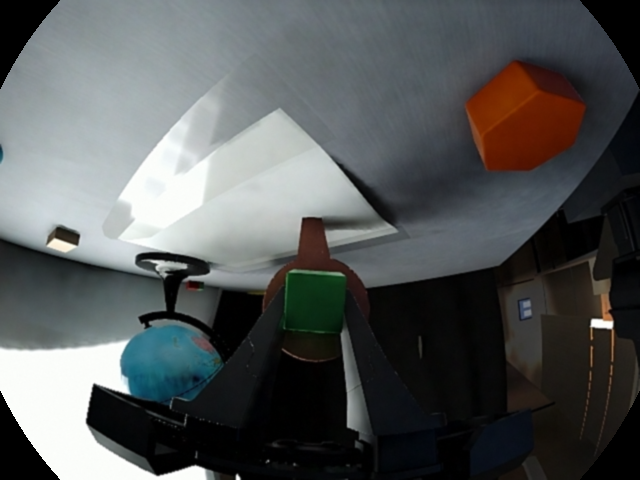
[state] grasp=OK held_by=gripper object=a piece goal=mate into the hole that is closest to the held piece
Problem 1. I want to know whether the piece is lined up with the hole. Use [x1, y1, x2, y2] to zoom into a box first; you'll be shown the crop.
[240, 210, 390, 360]
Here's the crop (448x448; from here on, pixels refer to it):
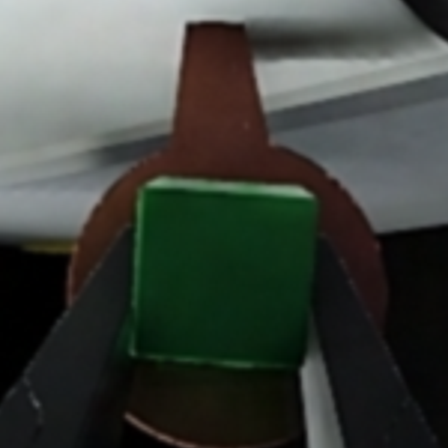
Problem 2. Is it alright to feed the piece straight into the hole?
Not yet. Swing the piece's back end 13.5° toward the top of the picture, pivoting on its leading end. Turn it 6.8° counterclockwise, as seen from its back end. Shift the piece 0.73 cm toward the bottom of the picture. Then guide it straight in.
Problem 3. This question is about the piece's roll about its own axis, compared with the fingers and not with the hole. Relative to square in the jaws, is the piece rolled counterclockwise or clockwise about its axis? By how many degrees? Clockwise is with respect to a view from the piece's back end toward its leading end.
Clockwise, 0.8°
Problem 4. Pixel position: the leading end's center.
(225, 253)
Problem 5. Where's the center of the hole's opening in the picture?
(227, 293)
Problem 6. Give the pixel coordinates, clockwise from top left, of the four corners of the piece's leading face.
(158, 176), (303, 186), (292, 326), (150, 316)
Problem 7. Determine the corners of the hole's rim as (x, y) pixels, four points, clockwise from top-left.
(150, 223), (297, 216), (306, 362), (155, 370)
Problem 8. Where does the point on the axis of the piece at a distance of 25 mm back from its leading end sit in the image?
(223, 278)
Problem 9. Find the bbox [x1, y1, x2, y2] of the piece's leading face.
[150, 176, 303, 326]
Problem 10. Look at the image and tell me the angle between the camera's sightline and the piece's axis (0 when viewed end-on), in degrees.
8.8°
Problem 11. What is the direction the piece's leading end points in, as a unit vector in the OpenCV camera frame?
[0.00, 0.07, 1.00]
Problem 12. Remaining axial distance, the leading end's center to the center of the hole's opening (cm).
Unclear when looking along the axis: probably 0.50 to 2.10 cm. A side view would settle it.
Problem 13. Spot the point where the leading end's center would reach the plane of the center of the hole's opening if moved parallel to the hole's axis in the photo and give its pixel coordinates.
(226, 256)
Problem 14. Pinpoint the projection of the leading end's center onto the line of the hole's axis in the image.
(227, 292)
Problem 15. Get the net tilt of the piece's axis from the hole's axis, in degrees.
13.5°
